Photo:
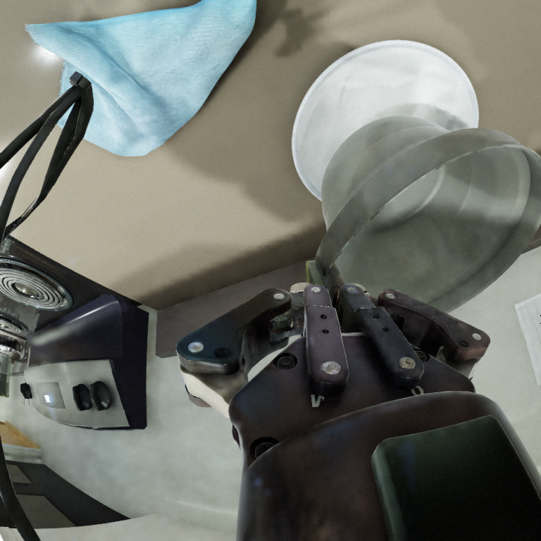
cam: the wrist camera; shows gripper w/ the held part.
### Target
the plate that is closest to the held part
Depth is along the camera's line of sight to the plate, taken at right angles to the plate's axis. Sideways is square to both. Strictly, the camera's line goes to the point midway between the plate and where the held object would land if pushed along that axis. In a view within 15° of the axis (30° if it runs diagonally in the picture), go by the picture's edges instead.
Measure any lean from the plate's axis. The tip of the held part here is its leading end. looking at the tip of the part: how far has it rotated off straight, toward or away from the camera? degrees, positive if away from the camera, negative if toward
+2°

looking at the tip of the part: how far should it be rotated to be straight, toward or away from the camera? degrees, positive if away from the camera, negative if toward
-2°

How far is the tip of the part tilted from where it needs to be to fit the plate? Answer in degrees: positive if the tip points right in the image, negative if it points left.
-7°

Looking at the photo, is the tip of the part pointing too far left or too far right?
It's pointing too far left.

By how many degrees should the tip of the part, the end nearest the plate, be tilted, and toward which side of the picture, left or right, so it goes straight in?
7° to the right

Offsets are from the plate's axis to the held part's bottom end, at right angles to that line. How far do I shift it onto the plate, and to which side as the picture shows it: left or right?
28.2 mm to the right

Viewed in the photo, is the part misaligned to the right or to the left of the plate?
Left

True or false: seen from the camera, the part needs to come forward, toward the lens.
True
